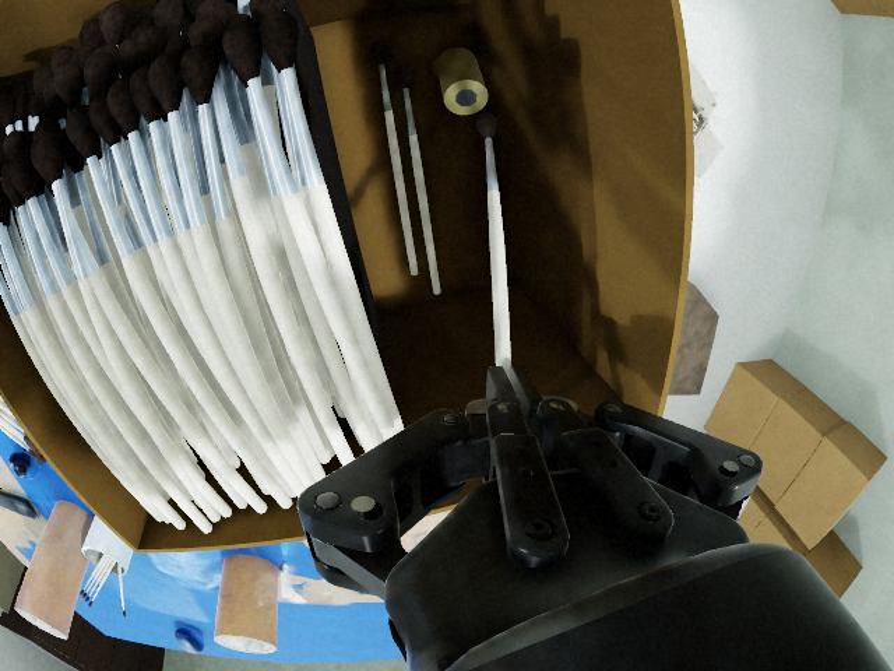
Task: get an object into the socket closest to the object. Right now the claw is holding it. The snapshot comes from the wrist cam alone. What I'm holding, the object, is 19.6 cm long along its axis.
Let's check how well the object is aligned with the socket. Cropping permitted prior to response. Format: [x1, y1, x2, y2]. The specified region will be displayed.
[420, 60, 560, 200]
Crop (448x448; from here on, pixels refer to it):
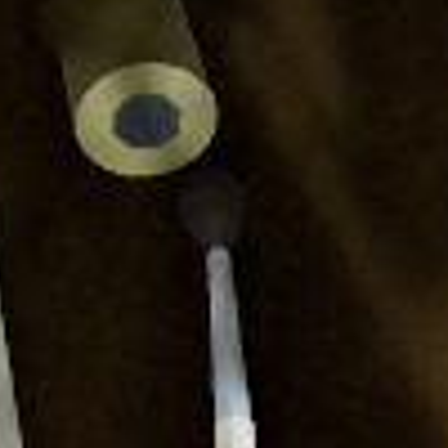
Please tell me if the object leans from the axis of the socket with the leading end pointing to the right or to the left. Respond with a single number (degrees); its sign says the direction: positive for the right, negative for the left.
+7
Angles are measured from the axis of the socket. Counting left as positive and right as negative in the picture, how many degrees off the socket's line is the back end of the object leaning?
7°
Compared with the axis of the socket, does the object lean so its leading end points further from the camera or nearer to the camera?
nearer
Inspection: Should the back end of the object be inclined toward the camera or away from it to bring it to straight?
The back end should be inclined 8° toward the camera.
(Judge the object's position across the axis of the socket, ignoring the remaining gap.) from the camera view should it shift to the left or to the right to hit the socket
to the left
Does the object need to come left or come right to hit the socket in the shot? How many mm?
Left, 8.9 mm
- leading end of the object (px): (210, 178)
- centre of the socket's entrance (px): (146, 121)
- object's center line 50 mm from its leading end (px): (230, 387)
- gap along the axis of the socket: 23.8 mm
